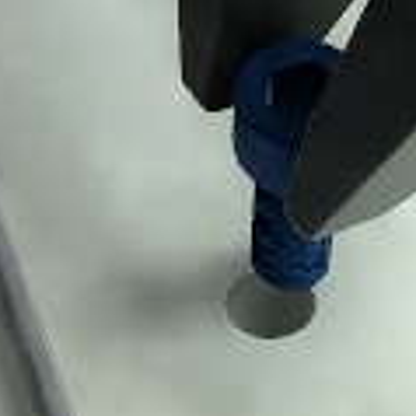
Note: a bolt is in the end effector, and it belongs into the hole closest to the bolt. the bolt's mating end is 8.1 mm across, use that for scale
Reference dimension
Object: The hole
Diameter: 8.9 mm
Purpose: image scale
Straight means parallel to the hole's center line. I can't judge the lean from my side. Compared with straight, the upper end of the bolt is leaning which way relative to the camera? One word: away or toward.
toward
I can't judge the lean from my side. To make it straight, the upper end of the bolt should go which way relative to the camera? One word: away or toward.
away
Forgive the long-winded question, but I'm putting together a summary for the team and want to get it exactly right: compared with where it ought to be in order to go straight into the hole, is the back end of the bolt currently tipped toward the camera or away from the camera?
Toward
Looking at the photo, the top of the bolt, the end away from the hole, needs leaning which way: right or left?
left
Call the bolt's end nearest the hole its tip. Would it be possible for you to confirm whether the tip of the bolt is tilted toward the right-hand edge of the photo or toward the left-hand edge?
It is tilted toward the left-hand edge.
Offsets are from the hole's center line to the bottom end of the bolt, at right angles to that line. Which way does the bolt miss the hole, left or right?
right
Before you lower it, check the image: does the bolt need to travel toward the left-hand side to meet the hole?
Yes
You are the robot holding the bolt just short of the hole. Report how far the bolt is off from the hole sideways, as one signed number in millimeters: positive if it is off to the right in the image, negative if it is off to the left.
+2 mm
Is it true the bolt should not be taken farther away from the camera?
Yes
